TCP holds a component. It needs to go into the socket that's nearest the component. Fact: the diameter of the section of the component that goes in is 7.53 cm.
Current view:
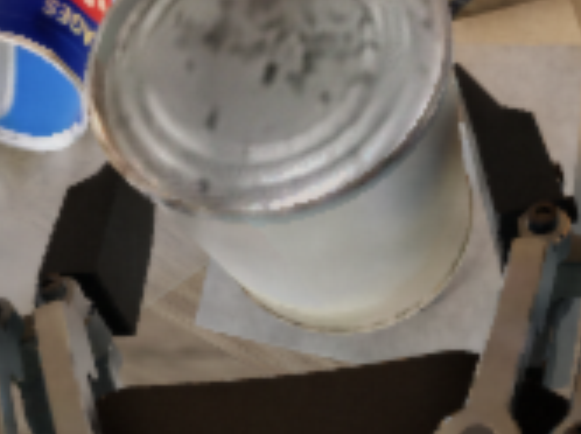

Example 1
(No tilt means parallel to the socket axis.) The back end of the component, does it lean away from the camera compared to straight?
No

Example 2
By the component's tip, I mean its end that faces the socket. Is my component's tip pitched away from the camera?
Yes.

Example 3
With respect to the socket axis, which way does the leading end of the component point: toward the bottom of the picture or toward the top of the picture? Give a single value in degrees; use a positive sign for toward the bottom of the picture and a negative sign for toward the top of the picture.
+14

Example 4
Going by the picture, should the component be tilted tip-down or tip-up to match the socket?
tip-up

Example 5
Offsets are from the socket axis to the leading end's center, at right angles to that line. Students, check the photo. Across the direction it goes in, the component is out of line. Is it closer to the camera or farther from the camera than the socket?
Closer

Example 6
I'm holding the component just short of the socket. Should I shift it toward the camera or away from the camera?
I should shift it away from the camera.
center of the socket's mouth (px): (382, 208)
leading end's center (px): (345, 215)
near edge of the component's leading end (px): (455, 276)
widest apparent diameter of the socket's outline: 229 px
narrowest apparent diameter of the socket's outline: 208 px
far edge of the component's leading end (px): (248, 156)
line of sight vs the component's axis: 22°

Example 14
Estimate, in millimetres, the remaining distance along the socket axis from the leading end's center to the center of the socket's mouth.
Unclear at this size: about 21 to 48 mm. A closer look would help.
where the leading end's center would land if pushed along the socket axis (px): (380, 232)
